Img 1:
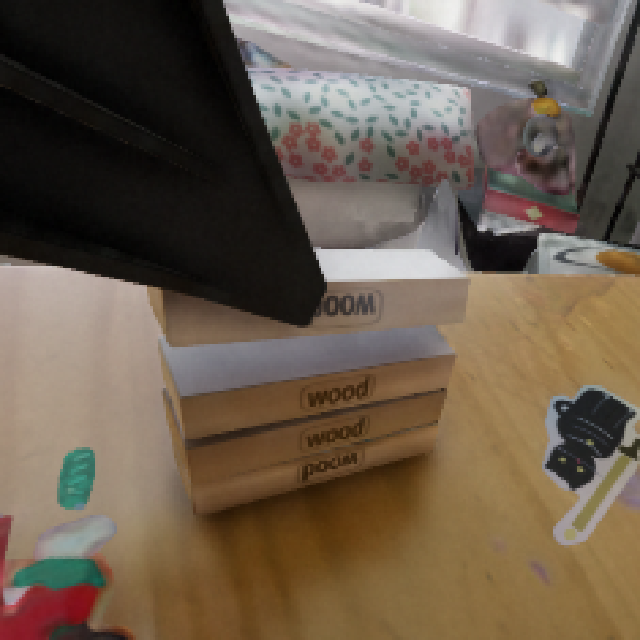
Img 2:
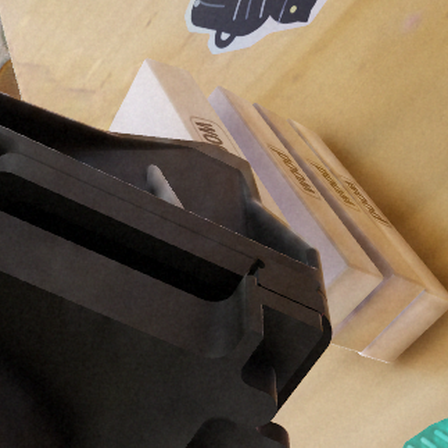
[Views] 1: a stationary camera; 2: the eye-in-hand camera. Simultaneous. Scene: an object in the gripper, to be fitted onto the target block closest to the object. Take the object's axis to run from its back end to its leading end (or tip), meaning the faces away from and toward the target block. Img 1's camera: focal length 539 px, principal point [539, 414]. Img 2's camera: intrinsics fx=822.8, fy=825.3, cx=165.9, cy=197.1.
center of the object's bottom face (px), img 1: [324, 315]
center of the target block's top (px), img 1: [323, 345]
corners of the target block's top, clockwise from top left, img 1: [153, 335], [422, 308], [459, 354], [178, 400]
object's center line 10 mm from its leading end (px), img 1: [324, 280]
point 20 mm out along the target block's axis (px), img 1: [327, 285]
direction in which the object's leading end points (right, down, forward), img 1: [-0.22, 0.84, 0.50]
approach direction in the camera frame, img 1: [-0.31, 0.72, 0.63]
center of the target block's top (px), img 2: [245, 197]
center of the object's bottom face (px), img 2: [217, 187]
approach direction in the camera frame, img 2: [0.72, 0.29, 0.63]
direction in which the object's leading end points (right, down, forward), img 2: [0.84, 0.17, 0.52]
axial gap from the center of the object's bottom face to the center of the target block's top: 10.2 mm
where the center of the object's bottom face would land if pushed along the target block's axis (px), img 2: [244, 199]
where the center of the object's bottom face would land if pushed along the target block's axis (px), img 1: [322, 345]
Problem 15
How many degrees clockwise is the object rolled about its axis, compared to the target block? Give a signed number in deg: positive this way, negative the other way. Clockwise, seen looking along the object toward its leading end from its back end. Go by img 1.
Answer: 0
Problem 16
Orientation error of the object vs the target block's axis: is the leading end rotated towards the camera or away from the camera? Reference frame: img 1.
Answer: towards
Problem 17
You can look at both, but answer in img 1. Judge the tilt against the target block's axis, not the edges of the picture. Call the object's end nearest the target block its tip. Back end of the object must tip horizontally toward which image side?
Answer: Right
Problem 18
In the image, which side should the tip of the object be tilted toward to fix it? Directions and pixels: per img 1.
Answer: Left
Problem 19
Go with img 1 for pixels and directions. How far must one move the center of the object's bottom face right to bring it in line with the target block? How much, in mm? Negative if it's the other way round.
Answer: 0.4
